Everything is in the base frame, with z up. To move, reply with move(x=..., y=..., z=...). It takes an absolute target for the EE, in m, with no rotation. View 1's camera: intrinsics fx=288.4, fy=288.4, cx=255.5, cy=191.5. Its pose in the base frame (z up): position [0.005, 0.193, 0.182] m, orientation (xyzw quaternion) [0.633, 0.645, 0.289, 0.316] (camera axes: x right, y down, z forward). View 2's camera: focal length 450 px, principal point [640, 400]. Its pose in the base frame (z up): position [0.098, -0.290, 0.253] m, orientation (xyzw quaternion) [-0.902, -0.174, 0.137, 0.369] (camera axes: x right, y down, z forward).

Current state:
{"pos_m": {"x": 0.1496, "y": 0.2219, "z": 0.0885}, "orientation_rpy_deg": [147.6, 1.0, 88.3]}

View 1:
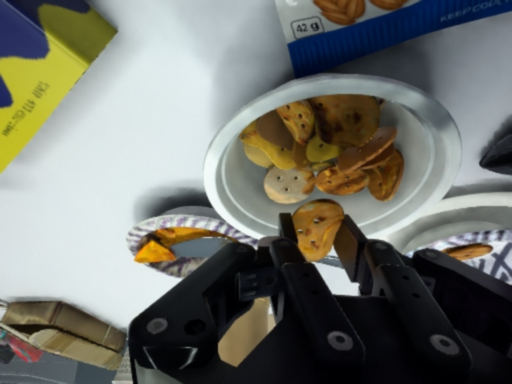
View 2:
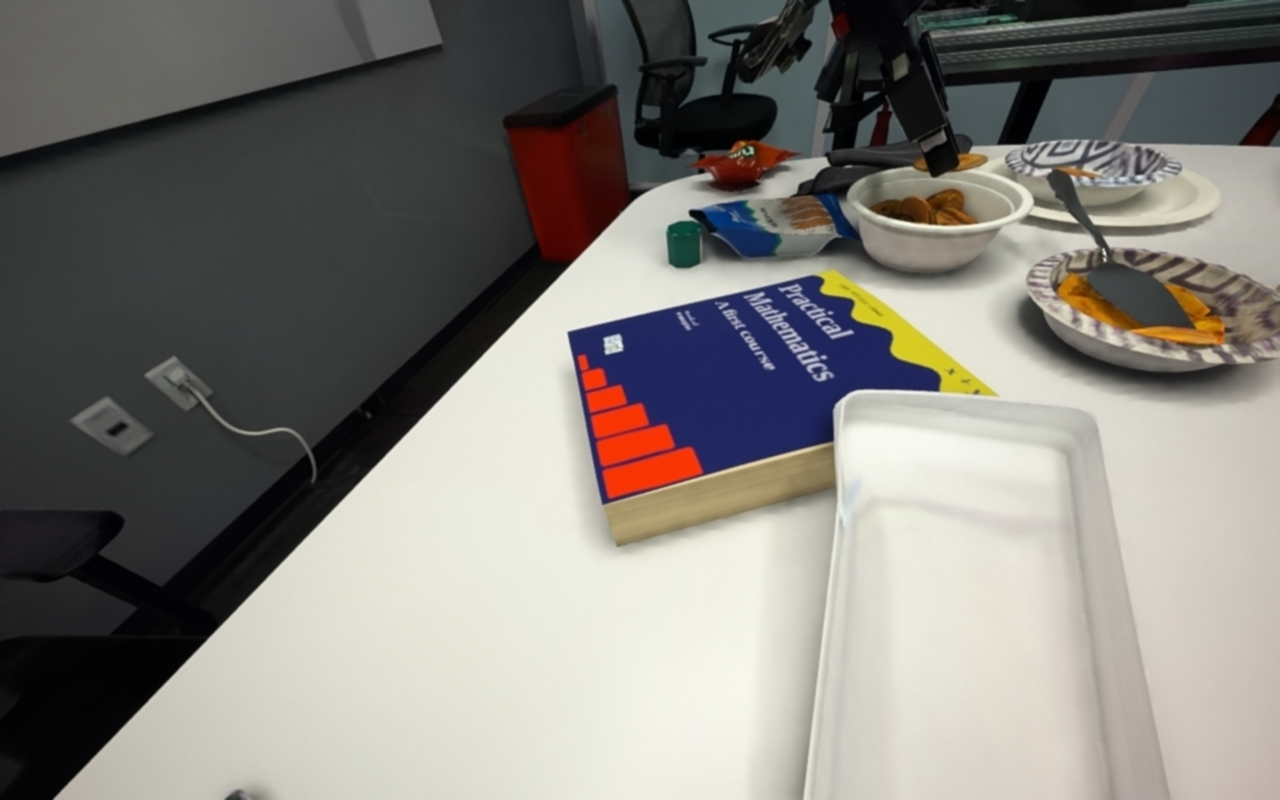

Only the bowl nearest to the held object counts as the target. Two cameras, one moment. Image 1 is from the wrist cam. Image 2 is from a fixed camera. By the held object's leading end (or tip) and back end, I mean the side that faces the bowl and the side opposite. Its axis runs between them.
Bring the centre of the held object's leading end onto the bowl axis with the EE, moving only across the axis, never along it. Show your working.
Now at {"x": 0.1496, "y": 0.2219, "z": 0.0885}
Move by {"x": -0.0023, "y": 0.0099, "z": 0.0000}
x: 0.1496 - 0.0023 = 0.1473
y: 0.2219 + 0.0099 = 0.2318
z: 0.0885 + 0.0000 = 0.0885
Answer: move(x=0.1473, y=0.2318, z=0.0885)

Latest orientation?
[147.6, 1.0, 88.3]
